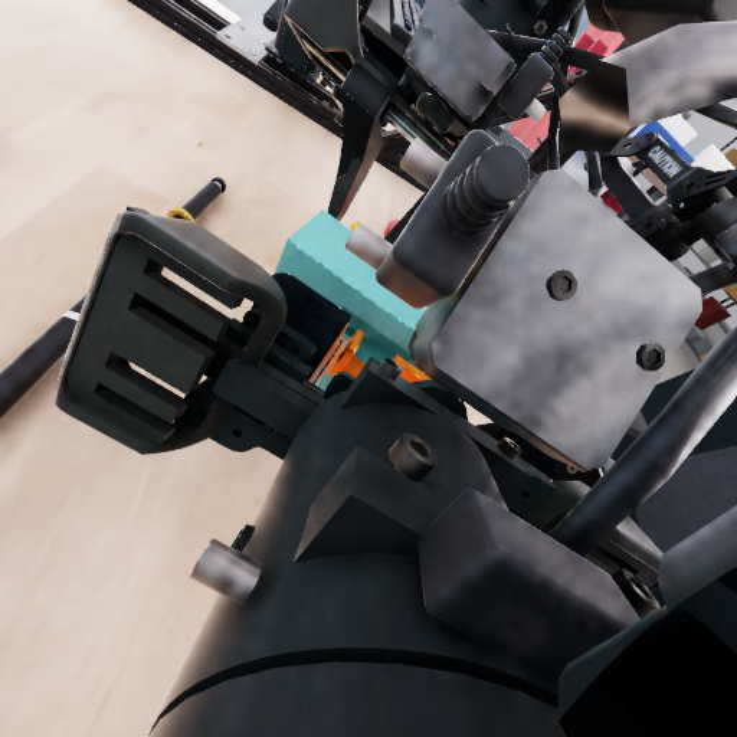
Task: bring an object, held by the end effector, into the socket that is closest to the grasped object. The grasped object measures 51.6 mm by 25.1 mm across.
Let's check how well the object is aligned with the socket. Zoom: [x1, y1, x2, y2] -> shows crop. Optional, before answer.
[240, 210, 490, 460]
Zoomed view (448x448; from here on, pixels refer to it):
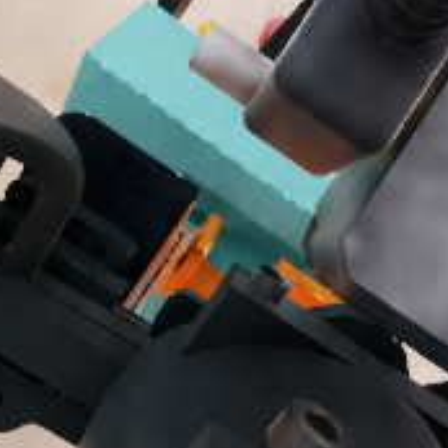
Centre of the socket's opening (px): (234, 247)
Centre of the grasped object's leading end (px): (261, 277)
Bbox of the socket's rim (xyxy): [146, 172, 323, 302]
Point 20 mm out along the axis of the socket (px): (212, 289)
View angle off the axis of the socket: 45°
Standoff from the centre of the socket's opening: 3 mm
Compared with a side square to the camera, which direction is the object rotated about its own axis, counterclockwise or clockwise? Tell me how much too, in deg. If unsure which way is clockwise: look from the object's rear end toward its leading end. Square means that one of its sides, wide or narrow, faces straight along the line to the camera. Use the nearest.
Clockwise, 16°
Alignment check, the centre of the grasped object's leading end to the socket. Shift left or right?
Left
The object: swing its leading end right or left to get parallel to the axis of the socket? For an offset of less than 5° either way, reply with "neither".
neither
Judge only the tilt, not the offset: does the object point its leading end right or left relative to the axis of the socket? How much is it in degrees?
0°
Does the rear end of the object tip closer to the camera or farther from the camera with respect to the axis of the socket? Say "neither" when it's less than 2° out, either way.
neither
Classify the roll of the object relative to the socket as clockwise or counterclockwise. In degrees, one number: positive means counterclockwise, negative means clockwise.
0
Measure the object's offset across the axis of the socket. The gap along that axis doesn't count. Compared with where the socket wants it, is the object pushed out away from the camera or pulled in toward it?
Pushed out
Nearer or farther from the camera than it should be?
farther
